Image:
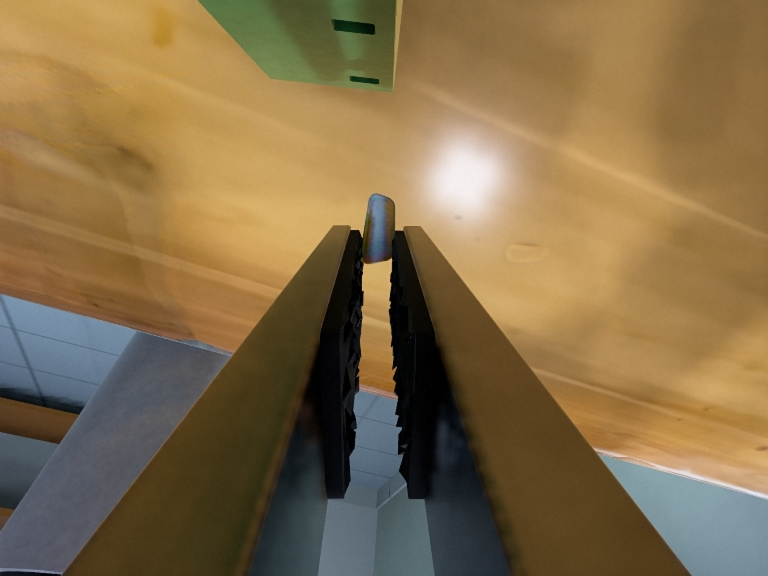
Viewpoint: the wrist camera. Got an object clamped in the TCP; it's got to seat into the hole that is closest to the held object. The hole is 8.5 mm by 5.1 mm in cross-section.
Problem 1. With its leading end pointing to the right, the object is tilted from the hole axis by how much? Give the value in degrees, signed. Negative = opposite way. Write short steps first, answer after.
Leading end at (382,194)
10 mm back along its center line: (377,240)
If it were straight, that would be at (377,240)
The difference has a component of 0.3 px to the left
At about 4.57 px/mm, that's 0.3 / 4.57 = 0.1 mm
Its rear end leans asin(0.1 / 10) = 1° that way, so its leading end points to the right
Answer: 1

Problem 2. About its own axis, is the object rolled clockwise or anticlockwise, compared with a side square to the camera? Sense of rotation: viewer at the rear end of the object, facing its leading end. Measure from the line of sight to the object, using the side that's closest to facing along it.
clockwise

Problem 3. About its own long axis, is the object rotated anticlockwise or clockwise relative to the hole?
clockwise

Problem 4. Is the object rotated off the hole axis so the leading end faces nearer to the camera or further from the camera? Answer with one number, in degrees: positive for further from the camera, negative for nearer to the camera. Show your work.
If it were straight, the object would be seen about 88° from end-on
It's seen about 82° from end-on
Its rear end leans 88 - 82 = 6° nearer to the camera, so its leading end points further from the camera
Answer: 6

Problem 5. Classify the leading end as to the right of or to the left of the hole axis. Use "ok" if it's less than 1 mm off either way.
right

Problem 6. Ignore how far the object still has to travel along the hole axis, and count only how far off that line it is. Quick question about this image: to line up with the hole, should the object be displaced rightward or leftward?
It should be displaced leftward.
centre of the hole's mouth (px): (353,27)
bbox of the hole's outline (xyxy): [330, 18, 375, 35]
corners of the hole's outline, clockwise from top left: (330,18), (374,24), (375,35), (334,30)
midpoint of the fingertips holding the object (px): (376,277)
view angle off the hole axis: 69°
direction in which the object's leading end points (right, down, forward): [0.11, -0.99, -0.08]
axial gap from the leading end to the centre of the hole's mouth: 31.4 mm
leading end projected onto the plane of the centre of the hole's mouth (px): (398,33)
